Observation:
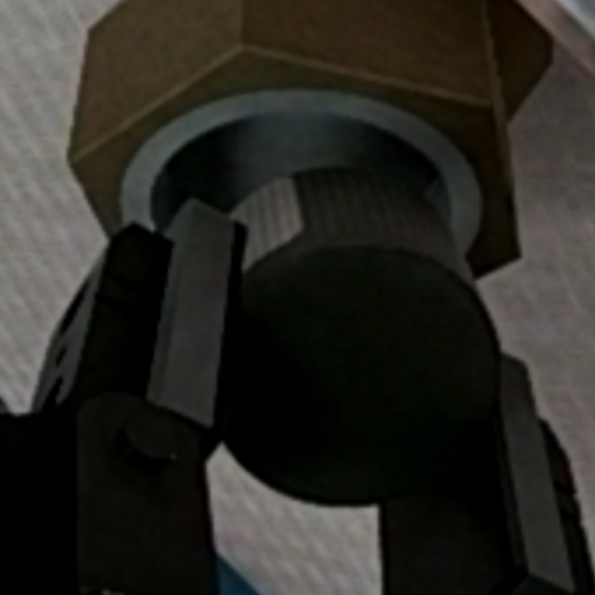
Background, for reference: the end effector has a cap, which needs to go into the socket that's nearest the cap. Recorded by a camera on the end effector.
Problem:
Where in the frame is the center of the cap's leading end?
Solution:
[332, 286]

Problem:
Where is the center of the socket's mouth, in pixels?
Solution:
[299, 214]

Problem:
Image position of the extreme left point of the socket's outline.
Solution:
[149, 211]

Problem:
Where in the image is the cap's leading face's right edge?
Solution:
[463, 284]

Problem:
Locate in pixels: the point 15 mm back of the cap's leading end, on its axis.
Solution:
[346, 347]

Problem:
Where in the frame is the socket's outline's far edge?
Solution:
[299, 302]

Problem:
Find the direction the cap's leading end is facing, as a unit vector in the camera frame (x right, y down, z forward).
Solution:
[-0.04, -0.32, 0.95]

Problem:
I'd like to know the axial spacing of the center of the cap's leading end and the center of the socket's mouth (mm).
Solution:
7.3

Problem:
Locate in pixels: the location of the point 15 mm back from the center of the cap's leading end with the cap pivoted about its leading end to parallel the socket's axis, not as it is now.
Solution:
[332, 398]

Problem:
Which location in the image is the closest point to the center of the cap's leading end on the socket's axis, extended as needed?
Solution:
[298, 263]

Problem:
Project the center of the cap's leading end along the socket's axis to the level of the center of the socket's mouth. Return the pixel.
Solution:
[332, 237]

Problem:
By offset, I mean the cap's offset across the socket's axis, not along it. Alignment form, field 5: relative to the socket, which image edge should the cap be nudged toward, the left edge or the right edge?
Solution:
Left edge

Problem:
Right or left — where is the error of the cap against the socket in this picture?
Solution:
Right

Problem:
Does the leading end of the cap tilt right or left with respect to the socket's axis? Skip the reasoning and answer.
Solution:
left

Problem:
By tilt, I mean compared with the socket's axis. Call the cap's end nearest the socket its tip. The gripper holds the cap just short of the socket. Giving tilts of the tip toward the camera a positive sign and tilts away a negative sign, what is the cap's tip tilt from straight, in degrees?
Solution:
-28.5°

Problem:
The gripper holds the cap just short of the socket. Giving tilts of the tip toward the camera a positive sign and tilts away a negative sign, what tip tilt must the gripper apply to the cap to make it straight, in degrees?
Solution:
+28.5°

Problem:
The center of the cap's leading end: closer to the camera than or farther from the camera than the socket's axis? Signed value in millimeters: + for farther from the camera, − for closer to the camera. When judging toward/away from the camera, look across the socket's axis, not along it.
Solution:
+4.4

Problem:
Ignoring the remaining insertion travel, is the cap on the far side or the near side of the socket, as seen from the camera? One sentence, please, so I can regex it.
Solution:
It is on the far side.

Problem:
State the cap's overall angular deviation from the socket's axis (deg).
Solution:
29.0
